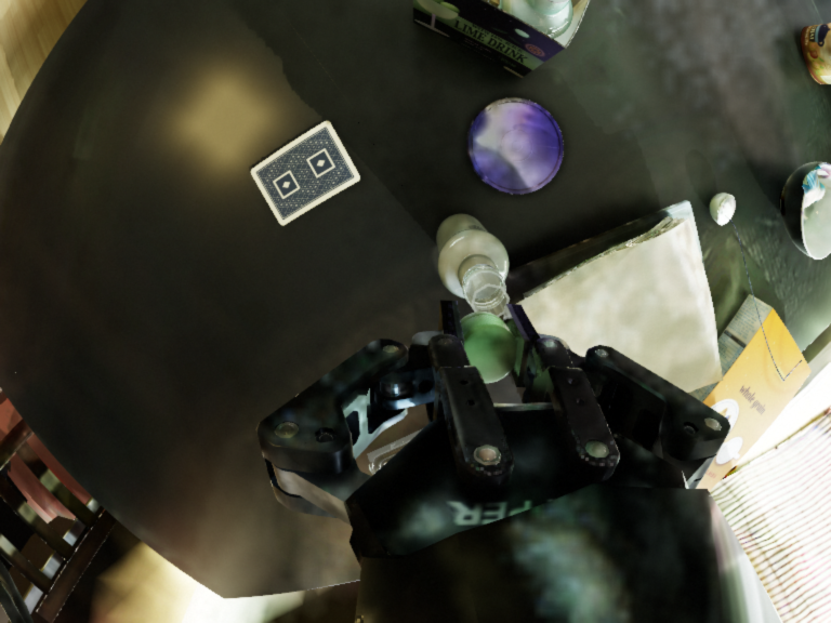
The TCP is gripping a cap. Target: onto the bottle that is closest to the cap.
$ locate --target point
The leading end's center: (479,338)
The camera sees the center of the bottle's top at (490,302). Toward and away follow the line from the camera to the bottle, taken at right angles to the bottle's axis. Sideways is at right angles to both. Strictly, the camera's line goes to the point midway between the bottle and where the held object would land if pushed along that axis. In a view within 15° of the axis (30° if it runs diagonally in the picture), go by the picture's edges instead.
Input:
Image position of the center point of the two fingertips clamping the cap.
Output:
(478,322)
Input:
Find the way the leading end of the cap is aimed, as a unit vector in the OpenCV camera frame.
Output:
[0.02, -0.23, 0.97]
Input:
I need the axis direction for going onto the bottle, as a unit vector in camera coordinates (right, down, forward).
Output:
[0.01, -0.39, 0.92]
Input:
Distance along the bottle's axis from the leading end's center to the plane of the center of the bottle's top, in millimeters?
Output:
28.7 mm
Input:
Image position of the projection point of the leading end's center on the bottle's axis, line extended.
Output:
(500,326)
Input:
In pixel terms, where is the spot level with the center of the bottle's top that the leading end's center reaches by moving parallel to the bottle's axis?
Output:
(472,312)
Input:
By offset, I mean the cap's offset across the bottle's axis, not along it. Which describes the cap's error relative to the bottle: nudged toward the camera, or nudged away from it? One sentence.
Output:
It's nudged away from the camera.
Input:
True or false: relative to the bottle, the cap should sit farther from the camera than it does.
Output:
False
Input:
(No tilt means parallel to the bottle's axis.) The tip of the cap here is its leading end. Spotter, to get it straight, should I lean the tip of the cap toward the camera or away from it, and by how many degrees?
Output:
Toward the camera, 9°
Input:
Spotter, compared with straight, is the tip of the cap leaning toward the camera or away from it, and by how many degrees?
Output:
Away from the camera, 9°
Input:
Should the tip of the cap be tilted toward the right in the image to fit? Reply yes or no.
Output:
yes
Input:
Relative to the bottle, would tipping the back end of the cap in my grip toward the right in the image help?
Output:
No
